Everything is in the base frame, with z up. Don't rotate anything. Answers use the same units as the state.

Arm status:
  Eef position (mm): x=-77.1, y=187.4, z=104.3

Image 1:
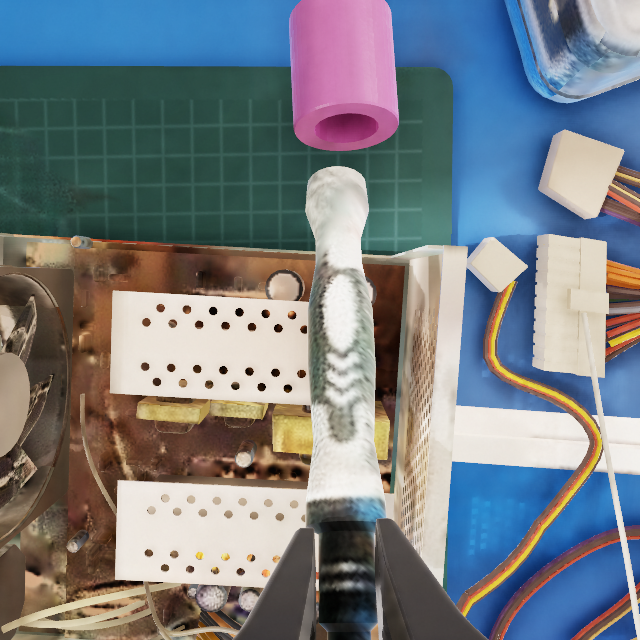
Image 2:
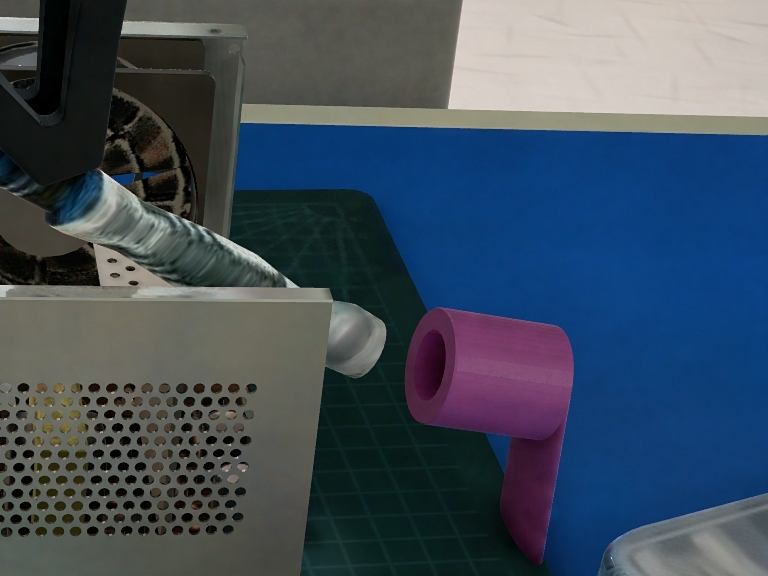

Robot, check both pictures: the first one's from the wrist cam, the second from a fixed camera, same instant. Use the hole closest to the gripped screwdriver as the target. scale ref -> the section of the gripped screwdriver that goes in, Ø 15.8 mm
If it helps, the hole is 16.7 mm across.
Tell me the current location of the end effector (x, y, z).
x=-77.1, y=187.4, z=104.3
